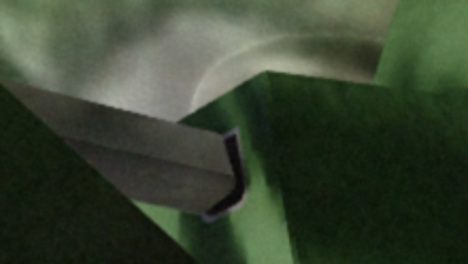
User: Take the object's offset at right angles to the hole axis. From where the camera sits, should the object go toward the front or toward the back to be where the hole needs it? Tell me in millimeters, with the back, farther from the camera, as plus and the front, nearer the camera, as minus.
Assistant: +1.8 mm
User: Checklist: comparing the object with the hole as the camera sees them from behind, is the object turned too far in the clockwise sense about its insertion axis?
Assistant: No
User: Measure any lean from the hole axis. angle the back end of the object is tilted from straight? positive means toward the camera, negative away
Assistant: +5°
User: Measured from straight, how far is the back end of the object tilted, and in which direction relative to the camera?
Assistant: 5°, toward the camera
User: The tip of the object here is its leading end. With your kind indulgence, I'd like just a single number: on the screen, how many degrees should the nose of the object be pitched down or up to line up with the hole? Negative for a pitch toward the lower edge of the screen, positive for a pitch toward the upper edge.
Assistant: +6°
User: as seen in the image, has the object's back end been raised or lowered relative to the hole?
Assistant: it's been raised.
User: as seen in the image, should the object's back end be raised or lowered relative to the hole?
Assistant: it should be lowered.
